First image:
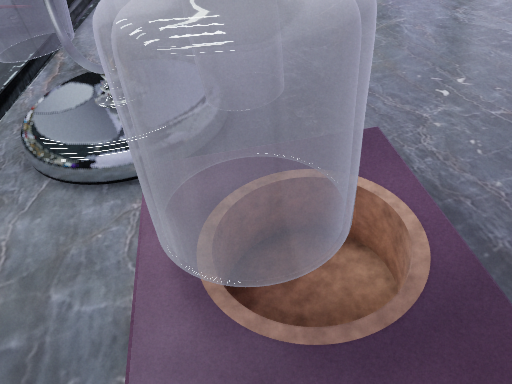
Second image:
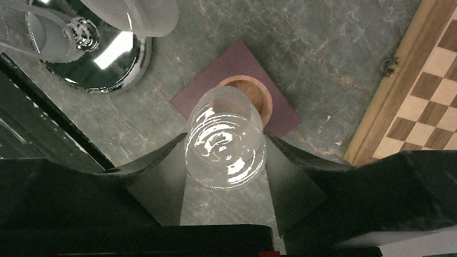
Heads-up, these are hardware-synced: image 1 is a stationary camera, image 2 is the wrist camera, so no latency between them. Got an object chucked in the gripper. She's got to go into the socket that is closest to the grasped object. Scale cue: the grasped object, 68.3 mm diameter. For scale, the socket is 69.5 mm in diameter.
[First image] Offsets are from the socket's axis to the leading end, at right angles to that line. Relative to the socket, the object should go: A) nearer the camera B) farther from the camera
A

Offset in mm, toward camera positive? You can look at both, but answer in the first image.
-5.9 mm

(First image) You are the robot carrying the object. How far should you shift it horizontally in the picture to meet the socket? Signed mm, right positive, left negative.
+18.7 mm

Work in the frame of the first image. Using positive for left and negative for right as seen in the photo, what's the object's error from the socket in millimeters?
+18.7 mm

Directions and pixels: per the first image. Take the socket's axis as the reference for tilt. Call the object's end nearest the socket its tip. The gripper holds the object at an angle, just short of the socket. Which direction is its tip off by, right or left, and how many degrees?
Left, 1.6 degrees

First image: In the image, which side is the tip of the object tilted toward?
Left
